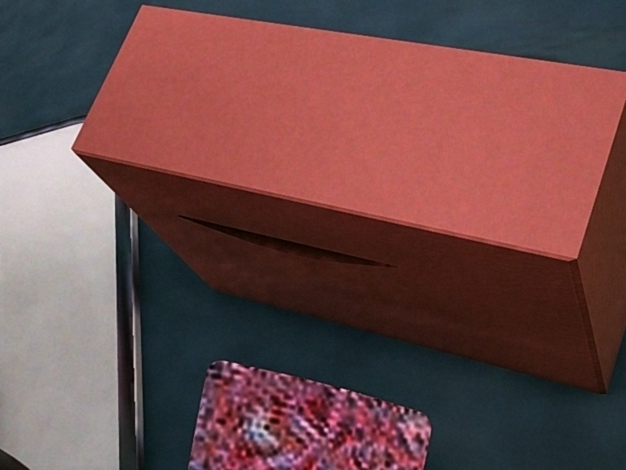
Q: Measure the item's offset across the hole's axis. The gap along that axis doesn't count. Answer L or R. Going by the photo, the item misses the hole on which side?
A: R

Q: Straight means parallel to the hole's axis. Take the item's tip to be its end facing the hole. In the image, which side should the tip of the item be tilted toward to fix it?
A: Right

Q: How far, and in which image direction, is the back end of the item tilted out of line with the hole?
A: 10° to the right

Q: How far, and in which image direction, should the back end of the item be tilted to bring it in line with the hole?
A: 10° to the left

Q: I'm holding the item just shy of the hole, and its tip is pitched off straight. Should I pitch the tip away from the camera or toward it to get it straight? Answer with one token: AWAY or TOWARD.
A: AWAY

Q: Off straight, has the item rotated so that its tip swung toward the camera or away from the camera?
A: Toward the camera
